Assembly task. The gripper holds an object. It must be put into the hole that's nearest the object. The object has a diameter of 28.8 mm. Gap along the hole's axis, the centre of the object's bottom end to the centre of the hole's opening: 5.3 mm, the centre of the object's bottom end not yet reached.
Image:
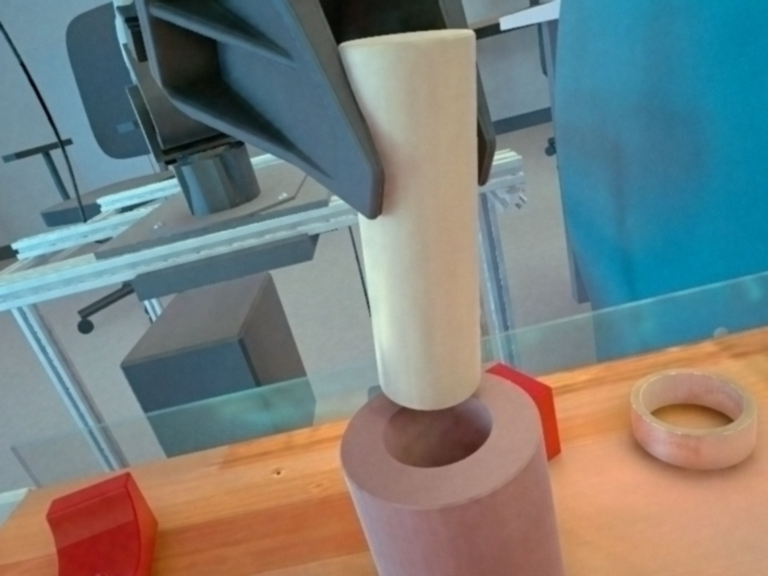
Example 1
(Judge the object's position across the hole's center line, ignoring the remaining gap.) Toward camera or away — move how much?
15.3 mm toward the camera.

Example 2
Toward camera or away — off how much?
15.3 mm away from the camera.

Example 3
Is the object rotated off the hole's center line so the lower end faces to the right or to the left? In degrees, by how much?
left, 8 deg

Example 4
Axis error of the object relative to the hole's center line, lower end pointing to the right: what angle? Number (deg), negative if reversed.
-8

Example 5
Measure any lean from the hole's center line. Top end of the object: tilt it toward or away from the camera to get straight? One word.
away

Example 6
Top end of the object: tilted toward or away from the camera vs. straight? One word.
toward
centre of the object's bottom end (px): (429, 377)
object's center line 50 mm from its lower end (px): (417, 213)
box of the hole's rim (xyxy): [382, 392, 492, 467]
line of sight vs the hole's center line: 52 deg
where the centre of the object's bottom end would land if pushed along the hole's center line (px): (433, 392)
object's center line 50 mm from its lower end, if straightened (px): (388, 213)
